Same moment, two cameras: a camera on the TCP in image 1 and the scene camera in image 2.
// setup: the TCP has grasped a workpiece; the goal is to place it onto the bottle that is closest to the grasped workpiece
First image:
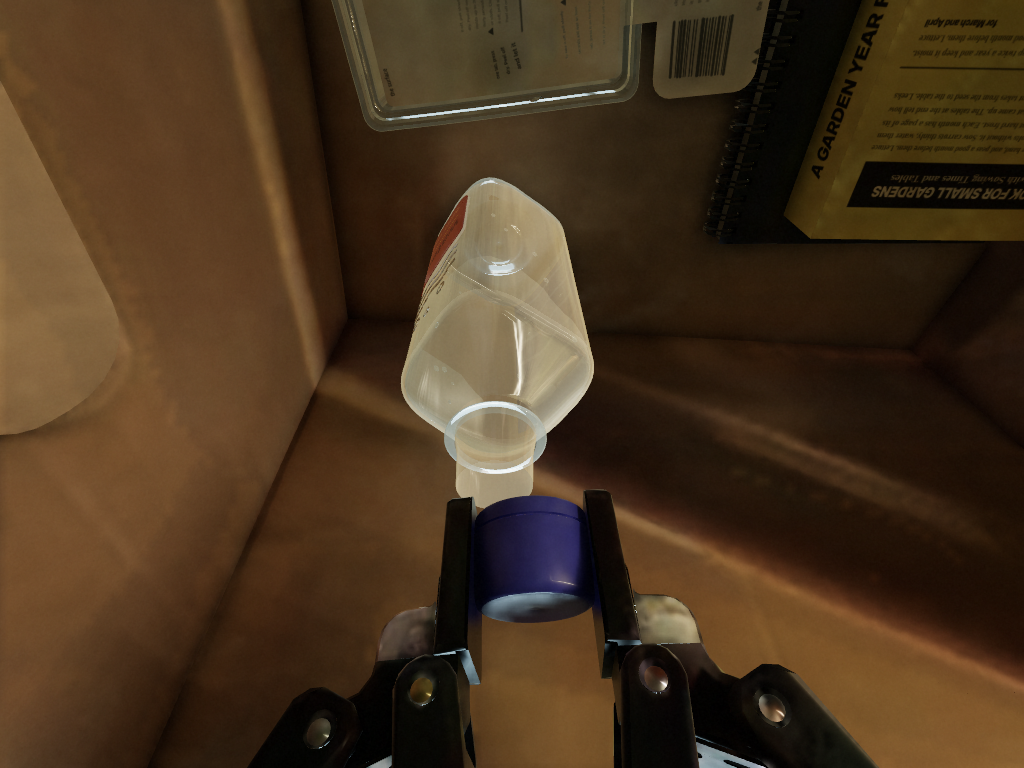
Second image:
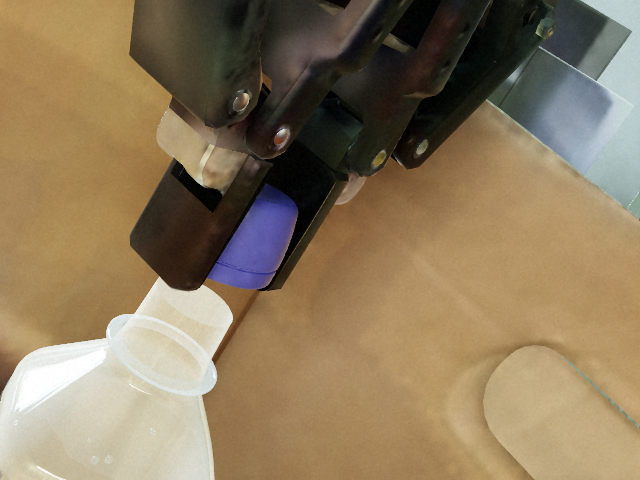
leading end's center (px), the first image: (530, 519)
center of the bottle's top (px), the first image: (494, 486)
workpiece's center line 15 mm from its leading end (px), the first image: (533, 578)
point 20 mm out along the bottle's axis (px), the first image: (493, 547)
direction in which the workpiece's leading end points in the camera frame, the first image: [-0.03, -0.77, 0.64]
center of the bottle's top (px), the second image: (195, 299)
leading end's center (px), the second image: (214, 263)
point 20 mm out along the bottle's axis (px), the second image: (231, 239)
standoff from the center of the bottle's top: 16.5 mm
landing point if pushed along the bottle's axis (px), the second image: (183, 315)
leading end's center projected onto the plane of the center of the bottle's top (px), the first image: (528, 470)

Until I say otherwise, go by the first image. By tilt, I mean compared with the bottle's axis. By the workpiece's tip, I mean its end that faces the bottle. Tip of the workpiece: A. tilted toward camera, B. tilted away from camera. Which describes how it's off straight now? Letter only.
A

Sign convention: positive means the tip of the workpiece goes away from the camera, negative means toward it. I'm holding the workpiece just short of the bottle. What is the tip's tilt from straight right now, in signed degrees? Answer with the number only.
-10

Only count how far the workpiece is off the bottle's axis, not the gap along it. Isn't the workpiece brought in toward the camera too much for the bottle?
Yes

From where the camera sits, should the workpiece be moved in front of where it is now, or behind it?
behind

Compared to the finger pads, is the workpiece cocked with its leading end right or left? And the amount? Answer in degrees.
0°

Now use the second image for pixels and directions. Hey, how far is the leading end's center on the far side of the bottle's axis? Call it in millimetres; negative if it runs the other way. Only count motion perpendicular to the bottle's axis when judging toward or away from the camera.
-12.0

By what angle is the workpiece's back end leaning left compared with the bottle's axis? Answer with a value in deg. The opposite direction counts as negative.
9

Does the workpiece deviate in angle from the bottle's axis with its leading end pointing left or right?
right
